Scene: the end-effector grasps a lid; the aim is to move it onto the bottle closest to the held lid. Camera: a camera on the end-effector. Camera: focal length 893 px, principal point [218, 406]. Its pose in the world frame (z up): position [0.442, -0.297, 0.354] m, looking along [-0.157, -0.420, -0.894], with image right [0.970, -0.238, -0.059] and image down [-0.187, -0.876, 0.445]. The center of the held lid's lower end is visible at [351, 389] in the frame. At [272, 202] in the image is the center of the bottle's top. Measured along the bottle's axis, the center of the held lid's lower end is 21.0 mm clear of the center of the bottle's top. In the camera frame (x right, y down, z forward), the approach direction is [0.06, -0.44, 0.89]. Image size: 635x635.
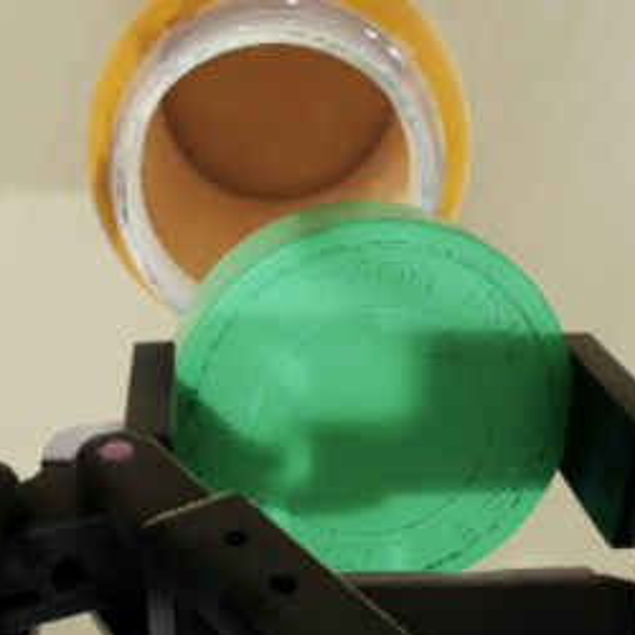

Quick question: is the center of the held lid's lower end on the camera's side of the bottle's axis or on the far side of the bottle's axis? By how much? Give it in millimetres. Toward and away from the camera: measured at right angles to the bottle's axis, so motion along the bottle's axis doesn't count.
31.9 mm to the far side
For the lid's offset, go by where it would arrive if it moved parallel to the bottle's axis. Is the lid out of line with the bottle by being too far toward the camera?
No
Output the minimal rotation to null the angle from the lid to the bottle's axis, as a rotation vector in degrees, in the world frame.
[3, -7, 0]
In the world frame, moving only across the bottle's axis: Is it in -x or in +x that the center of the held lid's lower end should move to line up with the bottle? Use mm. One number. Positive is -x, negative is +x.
8.2
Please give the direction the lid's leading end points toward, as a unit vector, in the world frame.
[-0.13, -0.06, -0.99]
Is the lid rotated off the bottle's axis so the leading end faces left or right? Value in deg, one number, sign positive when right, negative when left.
-7.0
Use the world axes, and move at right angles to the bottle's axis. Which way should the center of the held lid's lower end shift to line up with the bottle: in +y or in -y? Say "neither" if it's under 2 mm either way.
+y
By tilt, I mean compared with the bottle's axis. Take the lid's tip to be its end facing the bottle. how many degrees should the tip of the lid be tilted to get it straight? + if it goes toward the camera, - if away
+3.9°
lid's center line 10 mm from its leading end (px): [362, 408]
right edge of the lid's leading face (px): [536, 361]
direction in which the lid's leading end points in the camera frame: [-0.05, -0.37, 0.93]
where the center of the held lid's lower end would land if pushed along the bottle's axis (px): [344, 346]
